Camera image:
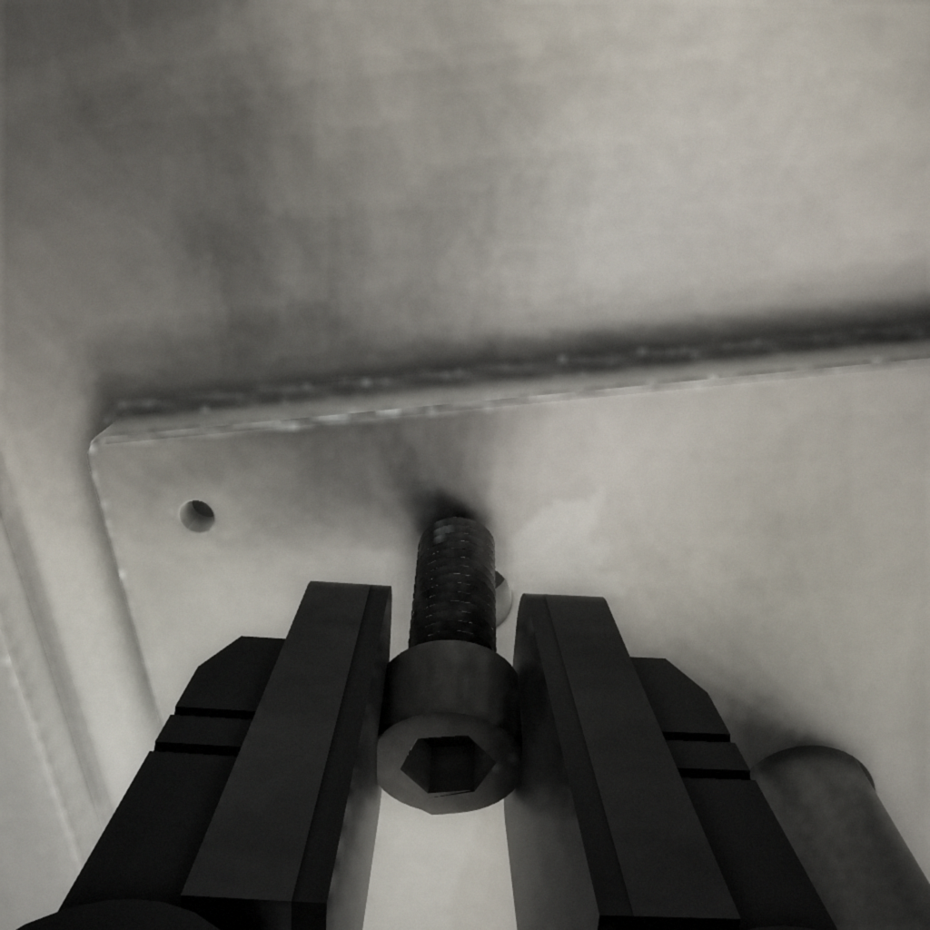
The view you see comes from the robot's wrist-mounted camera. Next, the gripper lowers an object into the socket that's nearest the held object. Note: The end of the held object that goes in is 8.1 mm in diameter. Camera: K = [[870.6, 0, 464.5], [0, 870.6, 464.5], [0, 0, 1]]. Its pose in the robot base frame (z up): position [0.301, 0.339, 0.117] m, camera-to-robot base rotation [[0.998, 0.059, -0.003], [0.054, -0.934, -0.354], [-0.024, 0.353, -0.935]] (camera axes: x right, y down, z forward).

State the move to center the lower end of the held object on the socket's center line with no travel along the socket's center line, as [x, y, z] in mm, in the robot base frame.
[2.1, -7.7, 0.0]
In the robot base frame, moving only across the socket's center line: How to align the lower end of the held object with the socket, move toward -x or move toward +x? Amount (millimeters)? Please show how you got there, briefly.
Move to the right ≈ 2.0 mm, along [1.00, 0.01, 0.00]
Move away from the viewer ≈ 7.7 mm, along [0.01, -1.00, 0.00]
x: 2.0 × 1.0 + 7.7 × 0.01 = 2.1 mm
=> 2.1 mm +x
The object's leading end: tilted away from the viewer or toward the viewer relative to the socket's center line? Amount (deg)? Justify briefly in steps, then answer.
If it were straight, the object would be seen about 26° from end-on
It's seen about 38° from end-on
Its rear end leans 38 - 26 = 12° away from the viewer, so its leading end points toward the viewer
=> 12° toward
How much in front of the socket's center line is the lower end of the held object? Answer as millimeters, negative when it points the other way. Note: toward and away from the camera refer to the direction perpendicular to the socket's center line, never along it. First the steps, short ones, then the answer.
Leading end at (456, 546), socket at (472, 600)
Gap along the axis ≈ 2.2 mm
Pushed straight in, it lands at (457, 537)
Its miss has a component of 62.0 px toward the viewer
Scale that way ≈ 8.02 px/mm
Offset = 62.0 / 8.02 = 7.7 mm
=> 7.7
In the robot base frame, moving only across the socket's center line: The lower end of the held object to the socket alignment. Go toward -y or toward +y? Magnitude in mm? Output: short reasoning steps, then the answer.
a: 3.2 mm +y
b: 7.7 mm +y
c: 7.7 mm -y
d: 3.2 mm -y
Move to the right ≈ 2.0 mm, along [1.00, 0.01, 0.00]
Move away from the viewer ≈ 7.7 mm, along [0.01, -1.00, 0.00]
y: 2.0 × 0.01 + 7.7 × -1.0 = -7.7 mm
=> c
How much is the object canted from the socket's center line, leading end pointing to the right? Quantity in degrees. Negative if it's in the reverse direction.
-1
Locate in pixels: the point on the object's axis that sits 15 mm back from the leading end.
(452, 647)
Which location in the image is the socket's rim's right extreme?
(511, 602)
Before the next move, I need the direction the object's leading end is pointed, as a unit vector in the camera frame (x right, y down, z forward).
[0.02, -0.55, 0.84]
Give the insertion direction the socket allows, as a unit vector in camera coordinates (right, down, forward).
[0.02, -0.35, 0.94]
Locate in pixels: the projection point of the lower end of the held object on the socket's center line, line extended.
(471, 610)
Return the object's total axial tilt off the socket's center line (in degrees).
12
